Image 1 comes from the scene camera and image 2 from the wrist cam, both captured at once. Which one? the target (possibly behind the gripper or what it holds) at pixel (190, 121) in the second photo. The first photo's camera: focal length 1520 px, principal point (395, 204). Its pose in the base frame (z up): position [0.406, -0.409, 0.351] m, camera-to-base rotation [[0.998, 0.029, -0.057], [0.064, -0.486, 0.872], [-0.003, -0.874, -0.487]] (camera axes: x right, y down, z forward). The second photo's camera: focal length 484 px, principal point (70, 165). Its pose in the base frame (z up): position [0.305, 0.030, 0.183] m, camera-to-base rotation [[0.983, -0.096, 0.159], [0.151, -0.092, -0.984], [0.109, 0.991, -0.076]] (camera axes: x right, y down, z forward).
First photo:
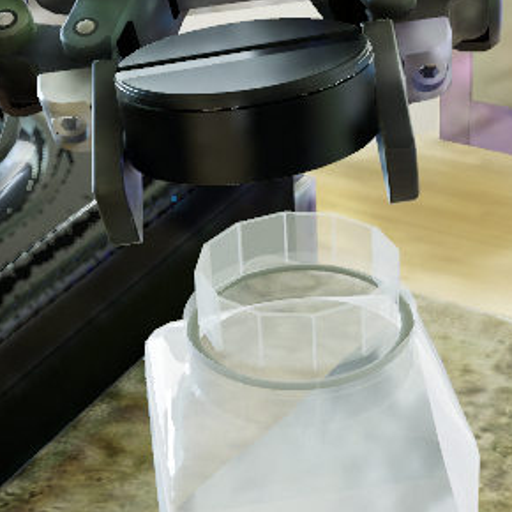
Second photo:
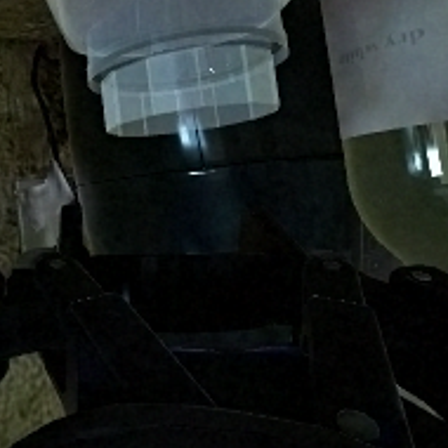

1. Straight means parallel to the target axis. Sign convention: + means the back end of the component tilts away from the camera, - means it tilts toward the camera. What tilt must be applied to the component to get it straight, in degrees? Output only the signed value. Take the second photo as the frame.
+8
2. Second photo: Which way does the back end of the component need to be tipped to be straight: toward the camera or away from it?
The back end needs to be tipped away from the camera.
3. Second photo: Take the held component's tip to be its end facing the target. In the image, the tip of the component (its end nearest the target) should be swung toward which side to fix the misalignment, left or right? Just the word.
left
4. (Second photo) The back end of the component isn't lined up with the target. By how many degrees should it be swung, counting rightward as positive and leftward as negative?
+4°
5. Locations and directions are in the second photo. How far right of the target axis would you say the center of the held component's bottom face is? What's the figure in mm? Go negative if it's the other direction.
-10.8
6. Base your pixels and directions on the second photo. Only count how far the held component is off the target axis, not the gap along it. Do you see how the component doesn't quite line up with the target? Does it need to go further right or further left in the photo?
It needs to go further right.
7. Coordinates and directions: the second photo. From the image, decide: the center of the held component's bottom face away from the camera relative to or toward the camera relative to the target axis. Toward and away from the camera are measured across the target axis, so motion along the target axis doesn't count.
Away
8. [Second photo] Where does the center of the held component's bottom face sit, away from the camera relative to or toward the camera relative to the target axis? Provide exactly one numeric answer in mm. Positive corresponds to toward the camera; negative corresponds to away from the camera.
-10.0
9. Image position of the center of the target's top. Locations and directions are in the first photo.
(298, 261)
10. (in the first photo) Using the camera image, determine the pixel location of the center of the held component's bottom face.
(255, 138)
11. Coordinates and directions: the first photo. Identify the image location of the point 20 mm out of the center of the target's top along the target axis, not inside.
(295, 187)
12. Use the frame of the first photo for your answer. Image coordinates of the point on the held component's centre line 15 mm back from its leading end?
(245, 72)
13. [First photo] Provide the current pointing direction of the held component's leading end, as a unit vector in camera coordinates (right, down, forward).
[0.11, 0.92, 0.38]
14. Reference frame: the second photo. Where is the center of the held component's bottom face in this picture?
(170, 255)
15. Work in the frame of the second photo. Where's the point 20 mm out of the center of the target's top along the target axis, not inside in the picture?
(199, 190)
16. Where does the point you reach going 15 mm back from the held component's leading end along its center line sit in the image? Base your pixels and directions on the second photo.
(173, 305)
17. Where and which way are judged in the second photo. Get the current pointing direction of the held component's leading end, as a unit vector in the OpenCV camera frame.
[-0.01, -0.98, 0.20]
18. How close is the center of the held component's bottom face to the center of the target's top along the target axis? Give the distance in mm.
39.0 mm
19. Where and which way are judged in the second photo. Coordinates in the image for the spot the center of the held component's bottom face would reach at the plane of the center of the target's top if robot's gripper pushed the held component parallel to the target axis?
(154, 130)
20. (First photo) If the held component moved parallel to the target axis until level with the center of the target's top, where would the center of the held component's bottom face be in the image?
(263, 290)
